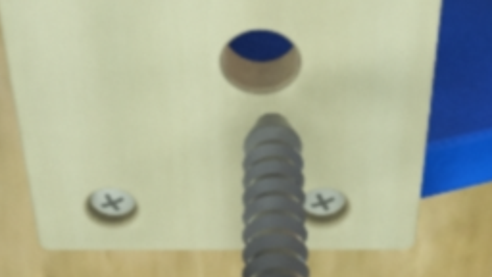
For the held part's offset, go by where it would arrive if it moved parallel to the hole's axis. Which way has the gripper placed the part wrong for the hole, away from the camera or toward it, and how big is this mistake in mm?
Away from the camera, 5 mm.

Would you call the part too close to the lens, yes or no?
No

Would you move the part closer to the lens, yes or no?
Yes

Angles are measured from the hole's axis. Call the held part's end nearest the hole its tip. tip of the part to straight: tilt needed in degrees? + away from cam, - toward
+4°

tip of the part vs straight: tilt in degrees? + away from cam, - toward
-4°

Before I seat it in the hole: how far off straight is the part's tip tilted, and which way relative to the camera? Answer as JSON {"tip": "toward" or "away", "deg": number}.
{"tip": "toward", "deg": 4}

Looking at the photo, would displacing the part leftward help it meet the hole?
Yes
